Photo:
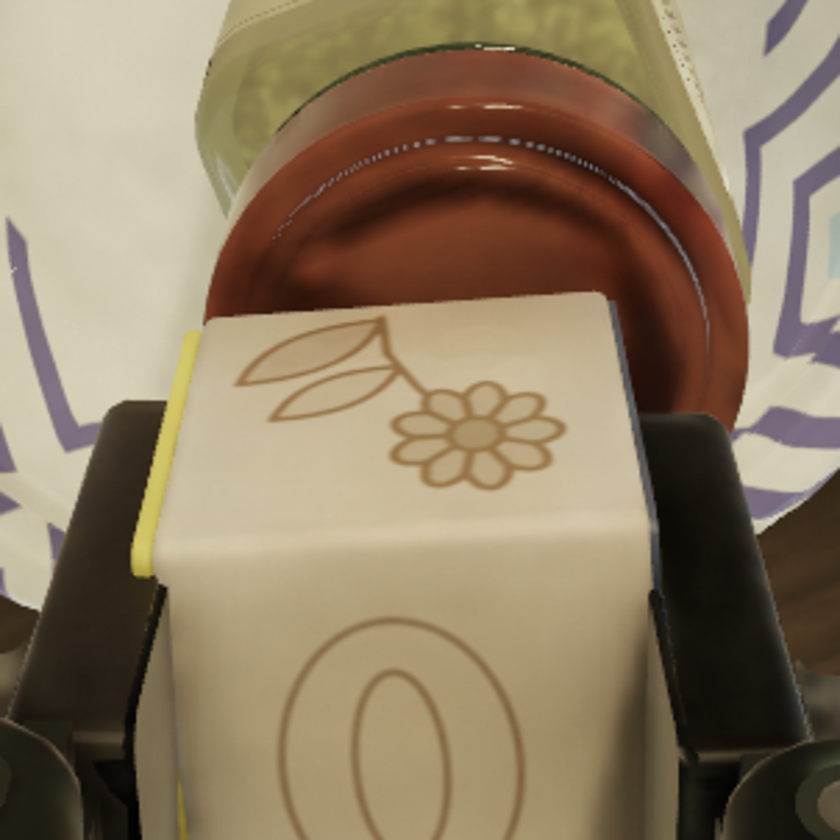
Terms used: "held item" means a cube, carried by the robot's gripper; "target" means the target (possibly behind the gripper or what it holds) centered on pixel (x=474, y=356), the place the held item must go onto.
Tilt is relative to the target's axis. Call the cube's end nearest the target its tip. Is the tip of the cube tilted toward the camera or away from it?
away
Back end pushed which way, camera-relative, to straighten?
Away from the camera.
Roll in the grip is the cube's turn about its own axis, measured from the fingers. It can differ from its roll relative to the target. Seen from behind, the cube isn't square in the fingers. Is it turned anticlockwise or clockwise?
anticlockwise
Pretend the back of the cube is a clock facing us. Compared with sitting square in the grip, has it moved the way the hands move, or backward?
It has moved backward, 5°.
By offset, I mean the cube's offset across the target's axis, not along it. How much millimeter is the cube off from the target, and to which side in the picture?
4.3 mm to the left
